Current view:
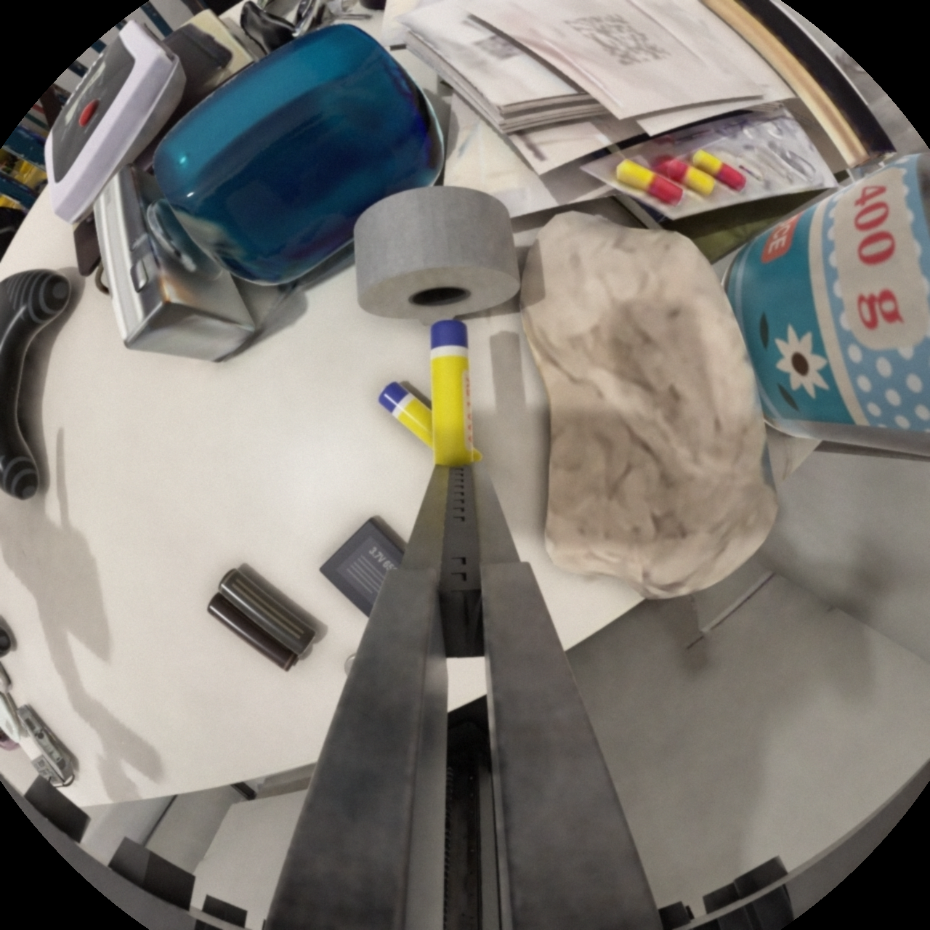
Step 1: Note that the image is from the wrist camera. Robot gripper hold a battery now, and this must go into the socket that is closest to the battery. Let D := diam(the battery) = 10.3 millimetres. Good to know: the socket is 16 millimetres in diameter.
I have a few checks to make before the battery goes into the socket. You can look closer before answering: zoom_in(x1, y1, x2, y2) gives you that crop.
zoom_in(300, 250, 550, 500)
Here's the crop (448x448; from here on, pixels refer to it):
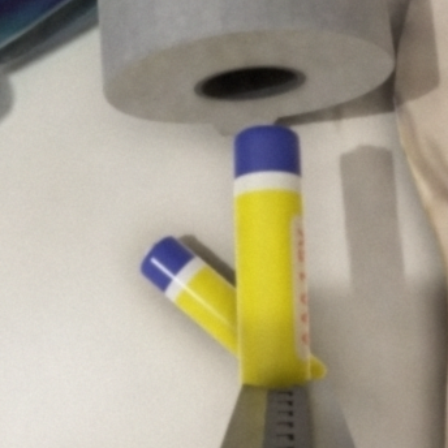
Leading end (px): (266, 127)
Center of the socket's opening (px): (250, 84)
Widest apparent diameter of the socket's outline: 99 px
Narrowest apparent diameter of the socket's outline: 30 px
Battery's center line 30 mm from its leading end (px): (272, 320)
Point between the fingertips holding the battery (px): (289, 424)
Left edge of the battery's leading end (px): (236, 128)
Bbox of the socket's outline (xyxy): [200, 67, 299, 99]
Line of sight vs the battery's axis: 69°
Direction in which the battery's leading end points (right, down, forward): [-0.04, -1.00, -0.01]
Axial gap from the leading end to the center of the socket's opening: 9.0 mm
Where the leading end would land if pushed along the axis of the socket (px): (260, 73)
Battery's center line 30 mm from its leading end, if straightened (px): (287, 320)
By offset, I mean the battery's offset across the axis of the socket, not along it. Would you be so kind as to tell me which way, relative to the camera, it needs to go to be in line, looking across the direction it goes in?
Away from the camera
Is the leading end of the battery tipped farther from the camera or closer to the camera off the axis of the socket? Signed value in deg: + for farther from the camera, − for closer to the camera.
7
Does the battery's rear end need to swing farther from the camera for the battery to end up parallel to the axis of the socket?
Yes
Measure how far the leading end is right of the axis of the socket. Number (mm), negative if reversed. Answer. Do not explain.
1.8
